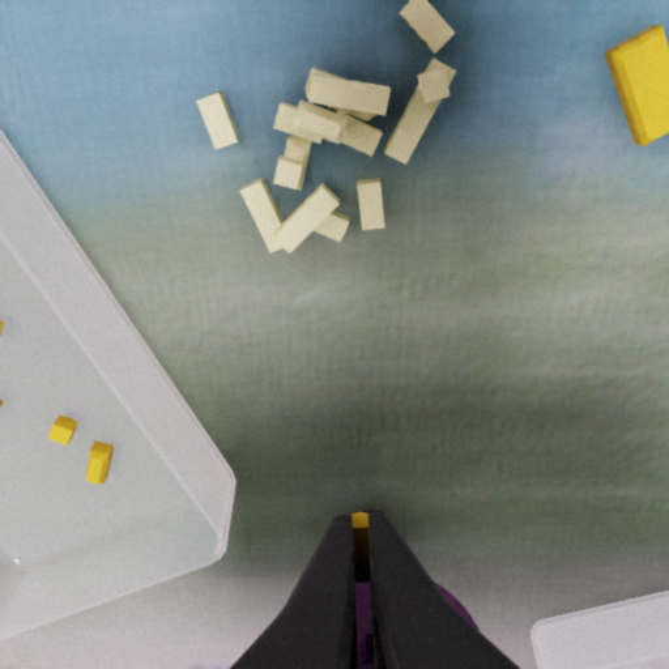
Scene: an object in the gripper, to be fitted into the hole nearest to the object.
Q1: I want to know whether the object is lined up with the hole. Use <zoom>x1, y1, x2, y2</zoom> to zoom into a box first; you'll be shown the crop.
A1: <zoom>240, 449, 460, 669</zoom>
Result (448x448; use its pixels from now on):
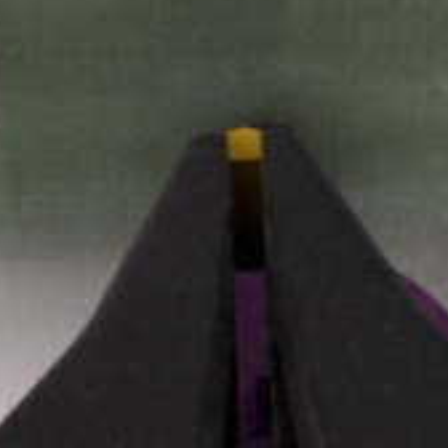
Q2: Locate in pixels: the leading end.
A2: [248, 250]
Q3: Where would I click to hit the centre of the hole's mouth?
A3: [276, 406]
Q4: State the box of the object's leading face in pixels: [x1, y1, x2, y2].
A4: [224, 229, 272, 272]
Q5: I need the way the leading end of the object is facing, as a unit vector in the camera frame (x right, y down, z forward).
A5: [0.05, 0.90, 0.42]
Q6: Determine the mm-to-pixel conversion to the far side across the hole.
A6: 10.2
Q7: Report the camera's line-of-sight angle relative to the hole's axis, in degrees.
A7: 37°
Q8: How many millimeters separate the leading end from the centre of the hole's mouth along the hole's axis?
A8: 13.1 mm
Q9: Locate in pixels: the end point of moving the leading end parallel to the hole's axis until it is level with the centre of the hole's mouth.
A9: [253, 356]
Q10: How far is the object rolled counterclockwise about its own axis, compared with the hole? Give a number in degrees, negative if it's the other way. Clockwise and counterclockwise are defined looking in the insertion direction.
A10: 0
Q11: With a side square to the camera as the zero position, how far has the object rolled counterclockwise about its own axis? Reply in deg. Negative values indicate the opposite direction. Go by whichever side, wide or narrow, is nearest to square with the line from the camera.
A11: 0
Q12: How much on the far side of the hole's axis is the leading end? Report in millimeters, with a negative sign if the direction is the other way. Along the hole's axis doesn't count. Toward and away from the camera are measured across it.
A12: 5.1
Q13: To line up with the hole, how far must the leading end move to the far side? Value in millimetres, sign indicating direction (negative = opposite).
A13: -5.1
